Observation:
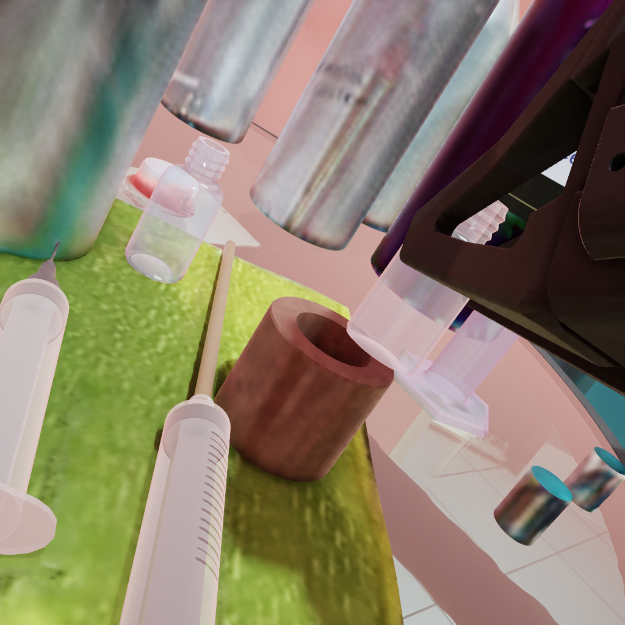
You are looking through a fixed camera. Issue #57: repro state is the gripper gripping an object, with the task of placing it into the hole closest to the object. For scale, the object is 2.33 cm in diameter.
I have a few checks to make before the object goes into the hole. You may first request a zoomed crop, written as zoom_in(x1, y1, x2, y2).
zoom_in(200, 140, 550, 490)
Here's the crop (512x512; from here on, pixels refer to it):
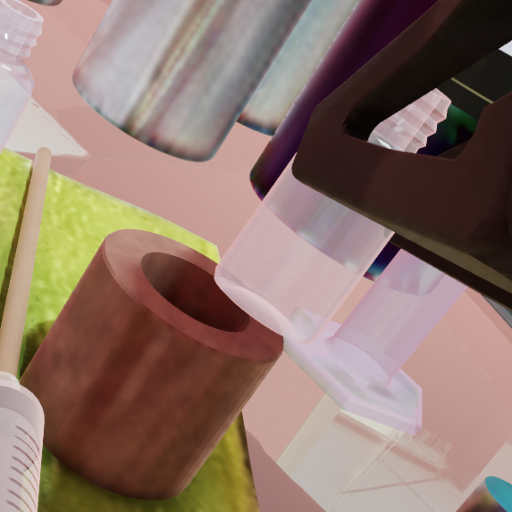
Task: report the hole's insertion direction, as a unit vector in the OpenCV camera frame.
[-0.50, 0.79, 0.36]
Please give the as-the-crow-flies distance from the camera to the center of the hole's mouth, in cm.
19.6 cm
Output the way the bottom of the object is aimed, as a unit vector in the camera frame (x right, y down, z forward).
[-0.56, 0.81, 0.18]
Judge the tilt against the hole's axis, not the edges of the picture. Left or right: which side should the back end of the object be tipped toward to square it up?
Left
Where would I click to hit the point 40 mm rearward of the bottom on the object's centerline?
(384, 138)
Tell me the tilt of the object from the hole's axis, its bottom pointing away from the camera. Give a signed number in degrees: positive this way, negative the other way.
-11
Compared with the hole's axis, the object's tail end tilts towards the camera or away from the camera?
Away
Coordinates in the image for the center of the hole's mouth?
(196, 290)
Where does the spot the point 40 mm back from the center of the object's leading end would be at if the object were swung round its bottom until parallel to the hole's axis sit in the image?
(379, 137)
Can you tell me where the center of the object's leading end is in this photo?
(259, 311)
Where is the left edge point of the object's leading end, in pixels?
(210, 277)
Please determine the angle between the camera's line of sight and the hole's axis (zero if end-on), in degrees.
68°
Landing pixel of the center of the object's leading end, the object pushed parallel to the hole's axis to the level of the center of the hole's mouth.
(249, 325)
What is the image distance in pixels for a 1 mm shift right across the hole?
5.2
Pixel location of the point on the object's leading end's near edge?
(255, 322)
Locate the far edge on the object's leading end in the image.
(262, 302)
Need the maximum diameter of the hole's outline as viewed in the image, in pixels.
127 px
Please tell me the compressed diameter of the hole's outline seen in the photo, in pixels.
47 px
